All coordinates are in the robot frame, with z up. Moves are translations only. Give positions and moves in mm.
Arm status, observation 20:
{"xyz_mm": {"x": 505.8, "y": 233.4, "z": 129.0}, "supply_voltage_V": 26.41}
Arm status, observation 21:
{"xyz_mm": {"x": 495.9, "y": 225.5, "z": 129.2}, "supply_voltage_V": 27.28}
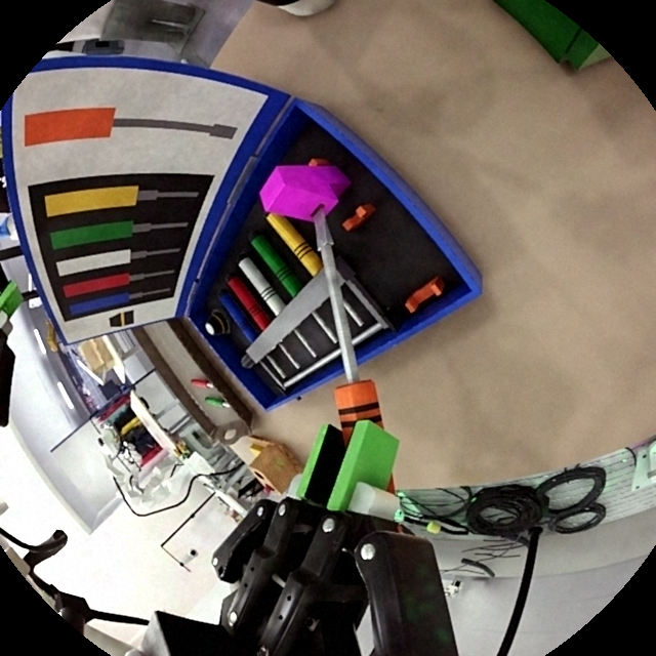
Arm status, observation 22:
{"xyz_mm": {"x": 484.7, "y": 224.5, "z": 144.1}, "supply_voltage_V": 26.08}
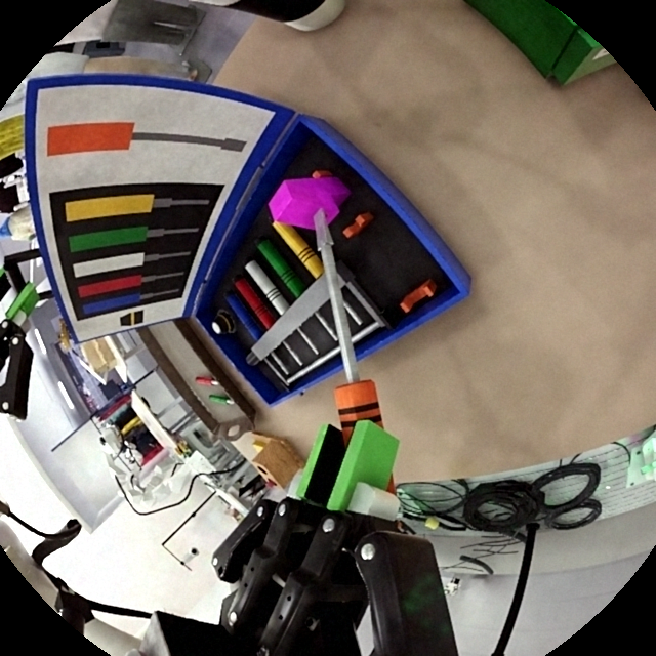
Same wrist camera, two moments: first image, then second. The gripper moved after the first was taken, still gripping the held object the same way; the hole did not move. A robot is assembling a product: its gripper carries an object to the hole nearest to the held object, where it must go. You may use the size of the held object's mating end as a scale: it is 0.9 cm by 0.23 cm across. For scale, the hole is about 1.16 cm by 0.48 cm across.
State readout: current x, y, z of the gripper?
{"x": 484.7, "y": 224.5, "z": 144.1}
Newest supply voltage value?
26.08 V
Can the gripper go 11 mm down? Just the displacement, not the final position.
{"x": 0.0, "y": 0.0, "z": -11.0}
